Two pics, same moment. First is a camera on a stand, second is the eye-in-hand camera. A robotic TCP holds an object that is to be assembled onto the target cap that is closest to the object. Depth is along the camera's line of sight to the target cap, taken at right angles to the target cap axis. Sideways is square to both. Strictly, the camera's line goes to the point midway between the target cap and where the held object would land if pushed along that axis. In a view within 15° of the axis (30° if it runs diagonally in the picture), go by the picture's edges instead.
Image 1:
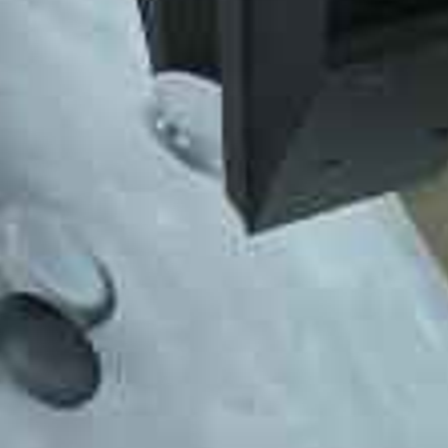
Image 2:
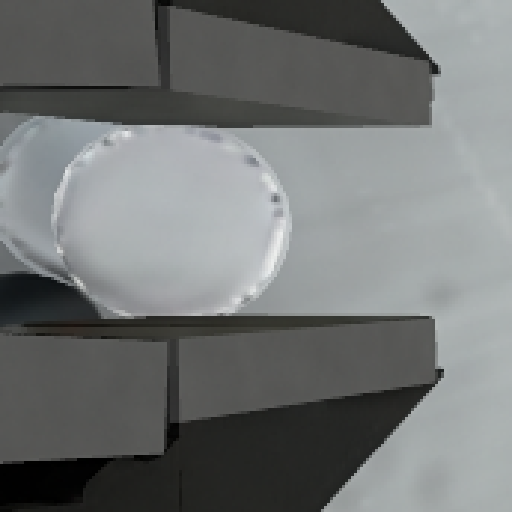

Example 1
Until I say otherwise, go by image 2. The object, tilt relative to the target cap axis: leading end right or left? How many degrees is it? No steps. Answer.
right, 17°
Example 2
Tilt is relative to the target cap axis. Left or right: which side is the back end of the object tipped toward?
Left
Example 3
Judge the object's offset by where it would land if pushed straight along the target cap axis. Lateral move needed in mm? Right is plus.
-1 mm
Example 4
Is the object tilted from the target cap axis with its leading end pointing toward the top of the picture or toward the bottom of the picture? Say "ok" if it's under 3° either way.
down
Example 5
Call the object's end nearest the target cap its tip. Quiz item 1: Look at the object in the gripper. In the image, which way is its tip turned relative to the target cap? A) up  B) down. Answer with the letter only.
B
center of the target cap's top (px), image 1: (63, 259)
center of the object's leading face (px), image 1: (210, 137)
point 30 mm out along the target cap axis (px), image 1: (230, 113)
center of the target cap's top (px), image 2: (99, 197)
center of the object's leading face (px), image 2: (176, 222)
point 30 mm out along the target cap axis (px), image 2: (177, 227)
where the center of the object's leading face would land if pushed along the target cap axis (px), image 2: (109, 196)
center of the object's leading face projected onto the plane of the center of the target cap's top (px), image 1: (68, 261)
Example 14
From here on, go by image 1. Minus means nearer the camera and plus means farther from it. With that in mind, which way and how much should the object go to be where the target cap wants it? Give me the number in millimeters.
-1 mm
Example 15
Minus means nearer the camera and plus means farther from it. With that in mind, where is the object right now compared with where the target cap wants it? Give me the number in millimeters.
+1 mm
